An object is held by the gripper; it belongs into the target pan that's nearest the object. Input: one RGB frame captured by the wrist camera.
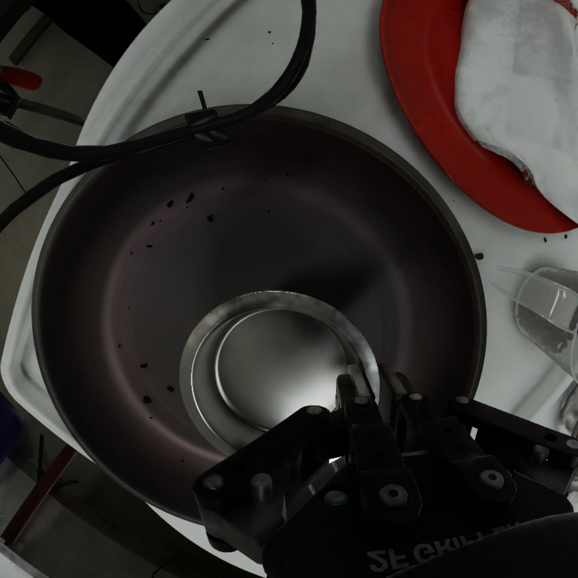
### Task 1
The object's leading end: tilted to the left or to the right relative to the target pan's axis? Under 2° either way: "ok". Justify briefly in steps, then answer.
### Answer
Leading end at (282, 373)
20 mm back along its center line: (277, 389)
If it were straight, that would be at (281, 392)
The difference has a component of 4.2 px to the left
At about 1.99 px/mm, that's 4.2 / 1.99 = 2.1 mm
Its tail end leans asin(2.1 / 20) = 6° that way, so its leading end points to the right
Final answer: right
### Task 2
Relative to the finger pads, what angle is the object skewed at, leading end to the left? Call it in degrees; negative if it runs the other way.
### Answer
-3
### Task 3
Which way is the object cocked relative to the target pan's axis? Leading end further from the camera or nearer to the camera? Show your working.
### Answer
Leading end at (282, 373)
20 mm back along its center line: (277, 389)
If it were straight, that would be at (281, 392)
The difference has a component of 2.1 px nearer to the camera
At about 1.69 px/mm, that's 2.1 / 1.69 = 1.2 mm
Its tail end leans asin(1.2 / 20) = 3° that way, so its leading end points further from the camera
Final answer: further
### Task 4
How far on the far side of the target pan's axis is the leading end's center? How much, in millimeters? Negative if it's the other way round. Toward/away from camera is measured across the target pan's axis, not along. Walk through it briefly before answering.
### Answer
Leading end at (282, 373), target pan at (242, 383)
Gap along the axis ≈ 6.3 mm
Pushed straight in, it lands at (282, 368)
Its miss has a component of 21.7 px nearer to the camera
Scale that way ≈ 1.49 px/mm
Offset = 21.7 / 1.49 = 14.6 mm
Final answer: -14.6
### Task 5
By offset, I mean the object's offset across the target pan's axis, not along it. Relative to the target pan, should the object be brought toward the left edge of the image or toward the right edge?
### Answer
It should be brought toward the left edge.
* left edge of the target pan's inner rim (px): (37, 337)
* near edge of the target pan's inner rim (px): (287, 117)
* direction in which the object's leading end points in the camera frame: [0.05, -0.23, 0.97]
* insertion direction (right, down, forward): [-0.04, -0.31, 0.95]
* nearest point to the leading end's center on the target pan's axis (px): (240, 389)
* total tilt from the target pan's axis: 7°
